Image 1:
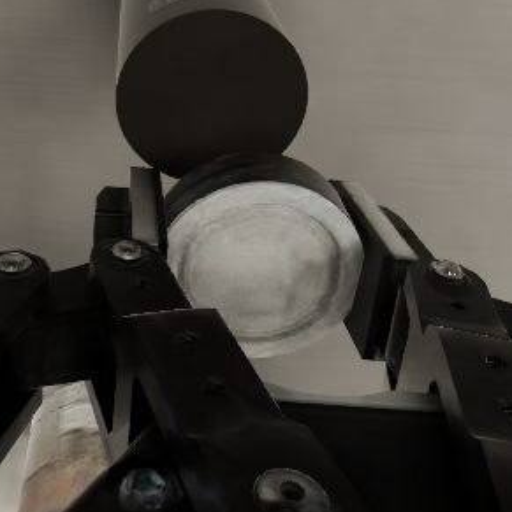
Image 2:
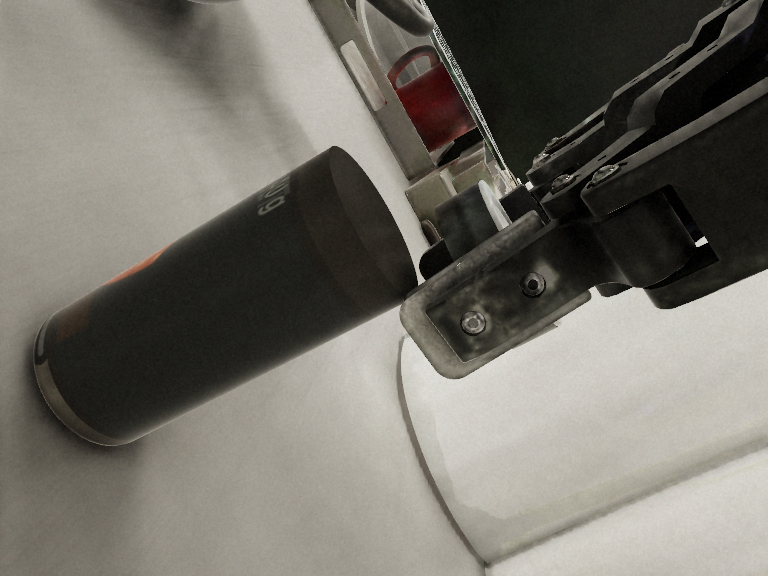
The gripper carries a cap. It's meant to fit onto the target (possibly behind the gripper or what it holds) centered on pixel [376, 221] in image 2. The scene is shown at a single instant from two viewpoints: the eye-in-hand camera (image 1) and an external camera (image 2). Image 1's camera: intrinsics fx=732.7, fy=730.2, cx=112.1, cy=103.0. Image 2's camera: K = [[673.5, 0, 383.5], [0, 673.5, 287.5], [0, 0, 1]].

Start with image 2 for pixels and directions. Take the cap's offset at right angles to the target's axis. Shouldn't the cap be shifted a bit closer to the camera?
Yes
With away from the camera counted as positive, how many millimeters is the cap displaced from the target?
13 mm
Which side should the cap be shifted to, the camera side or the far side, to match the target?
The camera side, 13 mm.
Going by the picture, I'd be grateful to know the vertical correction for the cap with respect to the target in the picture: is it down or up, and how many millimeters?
Up, 23 mm
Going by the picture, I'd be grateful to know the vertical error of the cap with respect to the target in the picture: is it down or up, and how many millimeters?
Down, 23 mm
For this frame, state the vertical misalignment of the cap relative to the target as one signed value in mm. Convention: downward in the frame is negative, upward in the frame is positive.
-23 mm
